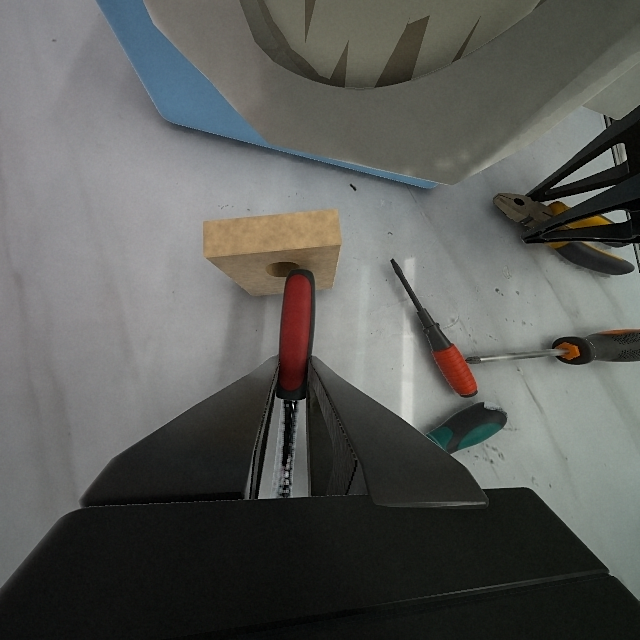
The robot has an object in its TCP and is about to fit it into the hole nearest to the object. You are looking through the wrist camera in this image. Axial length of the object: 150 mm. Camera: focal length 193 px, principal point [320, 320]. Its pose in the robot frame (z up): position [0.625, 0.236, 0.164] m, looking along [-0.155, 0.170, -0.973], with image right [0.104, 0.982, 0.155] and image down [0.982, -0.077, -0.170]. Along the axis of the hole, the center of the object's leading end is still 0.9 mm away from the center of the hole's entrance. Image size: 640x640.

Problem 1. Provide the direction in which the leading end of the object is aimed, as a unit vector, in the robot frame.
[-0.98, 0.18, 0.01]
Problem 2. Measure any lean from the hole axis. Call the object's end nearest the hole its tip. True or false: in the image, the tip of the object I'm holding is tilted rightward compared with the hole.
True
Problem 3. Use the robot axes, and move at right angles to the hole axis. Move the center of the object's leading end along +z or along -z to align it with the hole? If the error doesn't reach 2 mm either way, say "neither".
neither
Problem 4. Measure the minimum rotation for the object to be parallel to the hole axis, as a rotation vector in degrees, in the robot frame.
[0, -1, 10]
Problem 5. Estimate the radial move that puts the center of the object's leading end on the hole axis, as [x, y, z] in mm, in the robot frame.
[0.0, -10.0, -0.6]
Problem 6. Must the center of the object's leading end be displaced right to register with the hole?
No
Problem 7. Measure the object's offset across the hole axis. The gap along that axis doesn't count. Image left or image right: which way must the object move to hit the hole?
Image left
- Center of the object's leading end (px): [301, 270]
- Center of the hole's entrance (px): [283, 270]
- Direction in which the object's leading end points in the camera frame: [0.08, -0.98, 0.17]
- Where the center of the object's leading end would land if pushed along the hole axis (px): [301, 269]
